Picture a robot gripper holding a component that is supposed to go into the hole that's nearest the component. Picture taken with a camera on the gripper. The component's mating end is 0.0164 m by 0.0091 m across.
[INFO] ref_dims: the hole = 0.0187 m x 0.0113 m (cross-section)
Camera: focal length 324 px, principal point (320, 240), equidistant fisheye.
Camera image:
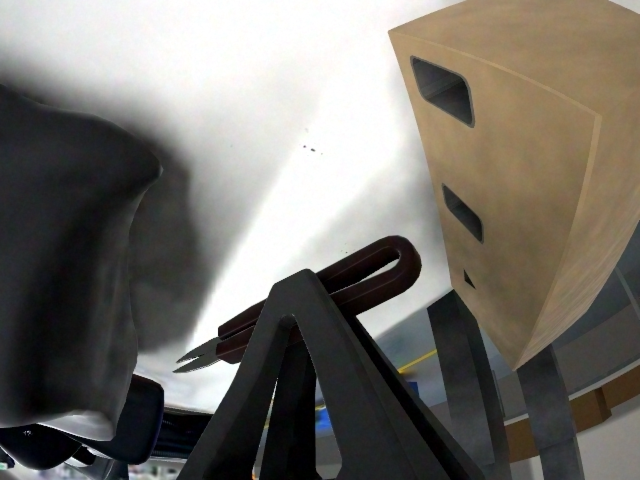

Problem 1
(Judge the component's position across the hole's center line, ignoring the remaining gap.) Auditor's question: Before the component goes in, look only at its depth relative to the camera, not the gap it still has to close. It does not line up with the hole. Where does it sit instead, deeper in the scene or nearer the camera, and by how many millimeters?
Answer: Nearer the camera, 4.1 mm

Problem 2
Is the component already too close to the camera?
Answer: Yes

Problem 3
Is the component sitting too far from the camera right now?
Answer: No

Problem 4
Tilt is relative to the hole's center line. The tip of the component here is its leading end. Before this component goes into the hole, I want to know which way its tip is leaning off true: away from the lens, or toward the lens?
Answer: Toward the lens

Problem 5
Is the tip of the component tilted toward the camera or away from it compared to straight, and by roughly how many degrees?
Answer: Toward the camera, 14.0°

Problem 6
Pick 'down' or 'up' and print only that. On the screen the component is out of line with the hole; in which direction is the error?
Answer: down

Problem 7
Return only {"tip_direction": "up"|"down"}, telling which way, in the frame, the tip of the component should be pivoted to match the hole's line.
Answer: {"tip_direction": "up"}

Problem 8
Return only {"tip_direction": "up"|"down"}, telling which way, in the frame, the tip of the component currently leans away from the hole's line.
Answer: {"tip_direction": "down"}

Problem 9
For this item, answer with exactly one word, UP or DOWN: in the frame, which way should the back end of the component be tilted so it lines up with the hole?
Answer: DOWN
